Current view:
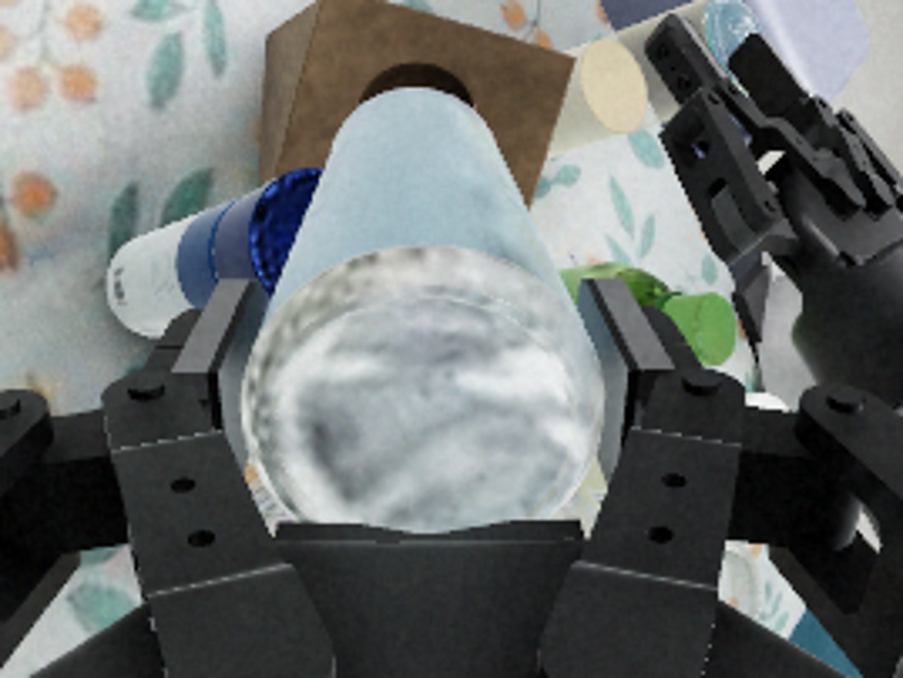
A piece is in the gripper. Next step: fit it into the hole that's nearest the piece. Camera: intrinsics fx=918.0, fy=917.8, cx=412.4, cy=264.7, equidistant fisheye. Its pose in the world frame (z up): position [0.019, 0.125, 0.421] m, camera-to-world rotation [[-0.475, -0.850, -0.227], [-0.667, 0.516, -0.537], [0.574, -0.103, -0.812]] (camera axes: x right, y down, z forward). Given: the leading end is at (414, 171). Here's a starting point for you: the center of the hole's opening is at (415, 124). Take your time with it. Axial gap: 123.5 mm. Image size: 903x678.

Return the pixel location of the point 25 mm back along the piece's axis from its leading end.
(415, 195)

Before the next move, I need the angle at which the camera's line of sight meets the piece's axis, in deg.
15

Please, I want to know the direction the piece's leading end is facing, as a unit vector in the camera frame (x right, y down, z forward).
[-0.01, -0.35, 0.94]

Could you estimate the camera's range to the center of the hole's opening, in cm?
39.5 cm

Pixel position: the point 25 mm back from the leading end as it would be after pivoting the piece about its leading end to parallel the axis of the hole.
(414, 187)

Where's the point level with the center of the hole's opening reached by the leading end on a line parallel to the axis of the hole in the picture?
(414, 123)

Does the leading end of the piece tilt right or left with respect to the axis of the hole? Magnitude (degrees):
1° left

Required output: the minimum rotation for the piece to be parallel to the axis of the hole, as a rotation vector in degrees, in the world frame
[2, 4, -3]

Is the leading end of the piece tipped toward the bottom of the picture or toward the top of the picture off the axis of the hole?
Up

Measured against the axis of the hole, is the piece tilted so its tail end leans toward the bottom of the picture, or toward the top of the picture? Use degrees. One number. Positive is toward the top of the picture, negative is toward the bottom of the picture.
-5

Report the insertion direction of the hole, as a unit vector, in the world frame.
[0.01, -0.66, -0.75]
